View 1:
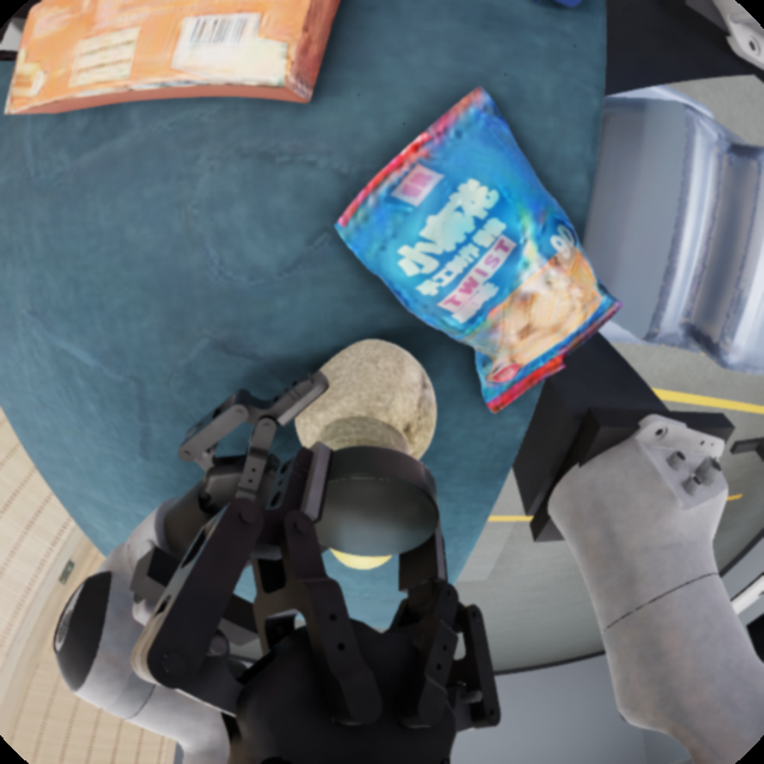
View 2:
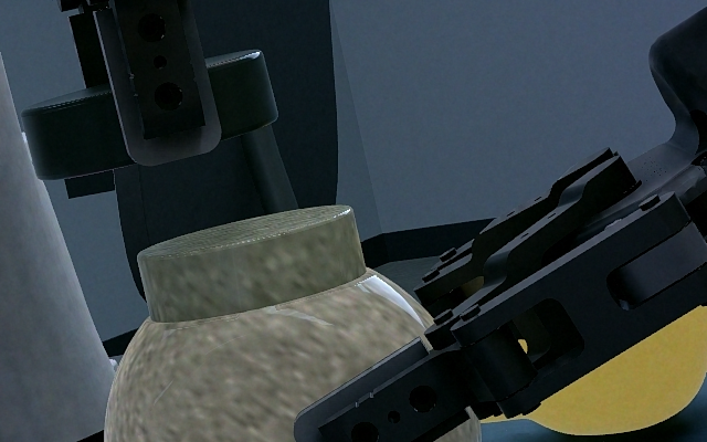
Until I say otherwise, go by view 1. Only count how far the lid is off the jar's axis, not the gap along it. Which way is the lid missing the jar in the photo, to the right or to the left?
It's missing it to the right.
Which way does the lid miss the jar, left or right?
right
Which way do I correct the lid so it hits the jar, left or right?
left
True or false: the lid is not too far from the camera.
True
